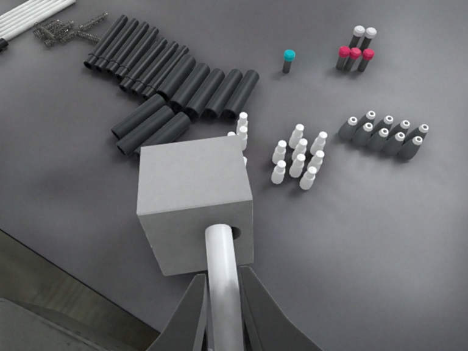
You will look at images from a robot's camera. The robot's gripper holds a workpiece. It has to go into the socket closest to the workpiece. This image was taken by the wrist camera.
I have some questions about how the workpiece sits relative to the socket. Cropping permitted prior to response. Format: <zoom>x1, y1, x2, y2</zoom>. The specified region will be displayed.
<zoom>150, 160, 300, 310</zoom>
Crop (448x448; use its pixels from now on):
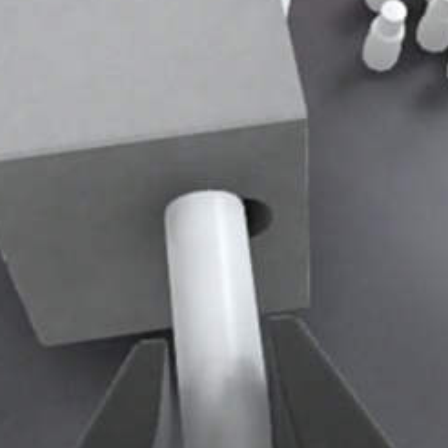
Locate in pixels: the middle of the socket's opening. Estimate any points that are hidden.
(234, 220)
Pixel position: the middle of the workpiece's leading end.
(203, 207)
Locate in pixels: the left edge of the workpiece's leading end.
(164, 212)
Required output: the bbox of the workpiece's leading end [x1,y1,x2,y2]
[164, 189, 242, 223]
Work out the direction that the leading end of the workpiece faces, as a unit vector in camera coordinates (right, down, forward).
[-0.12, -0.83, 0.54]
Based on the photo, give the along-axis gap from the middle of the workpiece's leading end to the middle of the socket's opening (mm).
3 mm
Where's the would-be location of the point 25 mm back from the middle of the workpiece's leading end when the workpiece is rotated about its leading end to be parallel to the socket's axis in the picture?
(229, 407)
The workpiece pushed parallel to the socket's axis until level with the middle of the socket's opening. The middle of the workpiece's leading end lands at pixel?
(201, 187)
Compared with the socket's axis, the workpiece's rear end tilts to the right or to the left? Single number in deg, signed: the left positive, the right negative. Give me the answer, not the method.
1
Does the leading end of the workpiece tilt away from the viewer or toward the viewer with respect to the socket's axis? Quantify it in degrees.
Toward, 10 deg
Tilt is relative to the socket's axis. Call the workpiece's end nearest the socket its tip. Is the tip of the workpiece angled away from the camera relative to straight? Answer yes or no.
no
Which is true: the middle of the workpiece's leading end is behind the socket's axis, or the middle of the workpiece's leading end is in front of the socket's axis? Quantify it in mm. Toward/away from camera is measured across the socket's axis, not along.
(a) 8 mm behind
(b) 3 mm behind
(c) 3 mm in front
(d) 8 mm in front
d
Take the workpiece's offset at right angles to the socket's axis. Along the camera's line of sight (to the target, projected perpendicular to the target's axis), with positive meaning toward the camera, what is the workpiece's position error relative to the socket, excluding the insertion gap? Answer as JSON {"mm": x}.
{"mm": 8}
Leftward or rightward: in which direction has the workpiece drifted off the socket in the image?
Leftward
